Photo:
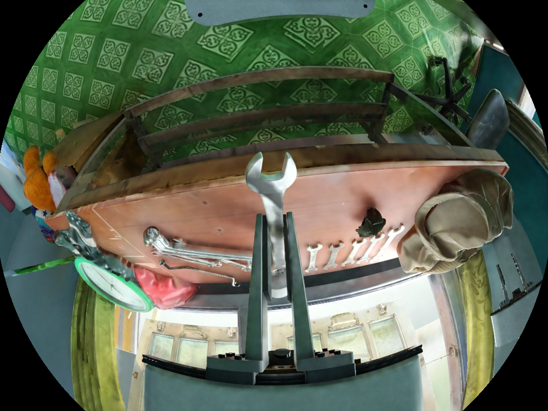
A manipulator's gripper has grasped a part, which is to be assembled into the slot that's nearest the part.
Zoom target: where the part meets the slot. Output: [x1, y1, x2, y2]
[250, 230, 350, 330]
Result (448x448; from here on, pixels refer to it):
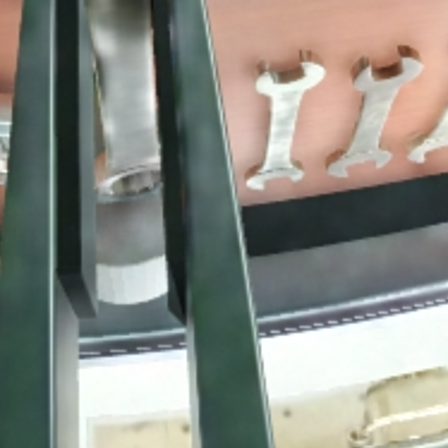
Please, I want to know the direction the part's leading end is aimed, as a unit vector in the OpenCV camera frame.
[0.06, 0.63, 0.77]
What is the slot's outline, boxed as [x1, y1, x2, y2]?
[70, 156, 167, 205]
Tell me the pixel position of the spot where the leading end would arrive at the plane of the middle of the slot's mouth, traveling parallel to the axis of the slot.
(135, 189)
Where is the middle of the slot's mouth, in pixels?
(118, 181)
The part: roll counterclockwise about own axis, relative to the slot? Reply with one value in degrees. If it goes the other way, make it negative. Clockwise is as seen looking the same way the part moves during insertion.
7.7
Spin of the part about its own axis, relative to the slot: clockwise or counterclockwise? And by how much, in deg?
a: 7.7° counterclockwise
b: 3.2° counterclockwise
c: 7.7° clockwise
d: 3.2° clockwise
a
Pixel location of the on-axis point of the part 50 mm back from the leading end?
(127, 97)
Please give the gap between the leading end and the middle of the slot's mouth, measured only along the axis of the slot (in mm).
4.5 mm
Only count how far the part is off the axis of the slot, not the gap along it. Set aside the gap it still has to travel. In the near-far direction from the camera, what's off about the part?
It's too near the camera.
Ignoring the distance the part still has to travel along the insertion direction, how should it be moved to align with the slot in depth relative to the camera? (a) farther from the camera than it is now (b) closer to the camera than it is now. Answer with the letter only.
a
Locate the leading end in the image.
(135, 183)
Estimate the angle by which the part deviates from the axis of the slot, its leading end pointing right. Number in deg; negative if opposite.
0.5
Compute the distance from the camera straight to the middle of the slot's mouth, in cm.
22.0 cm
